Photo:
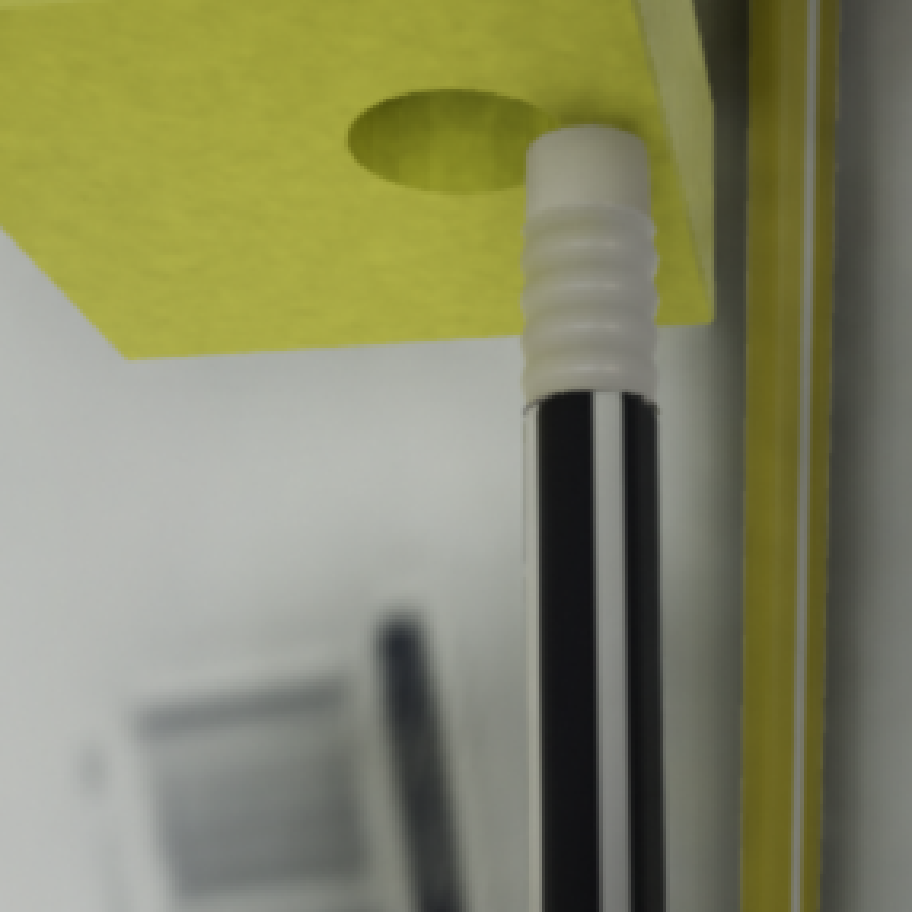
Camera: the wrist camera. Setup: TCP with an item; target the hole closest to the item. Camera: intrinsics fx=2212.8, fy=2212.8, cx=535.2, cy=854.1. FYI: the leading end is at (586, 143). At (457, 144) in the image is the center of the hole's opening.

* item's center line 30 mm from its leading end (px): (595, 685)
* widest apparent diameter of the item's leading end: 123 px
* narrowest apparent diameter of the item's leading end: 57 px
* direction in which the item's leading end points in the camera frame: [-0.01, -0.99, 0.15]
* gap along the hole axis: 0.3 mm
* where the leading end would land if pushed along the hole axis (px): (586, 138)
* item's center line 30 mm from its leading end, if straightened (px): (586, 685)
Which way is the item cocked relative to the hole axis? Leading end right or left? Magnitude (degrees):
left, 0.9 degrees
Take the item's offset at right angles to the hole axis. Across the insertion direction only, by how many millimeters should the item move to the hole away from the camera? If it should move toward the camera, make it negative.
+0.8 mm
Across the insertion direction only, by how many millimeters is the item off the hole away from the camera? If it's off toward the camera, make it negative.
-0.8 mm
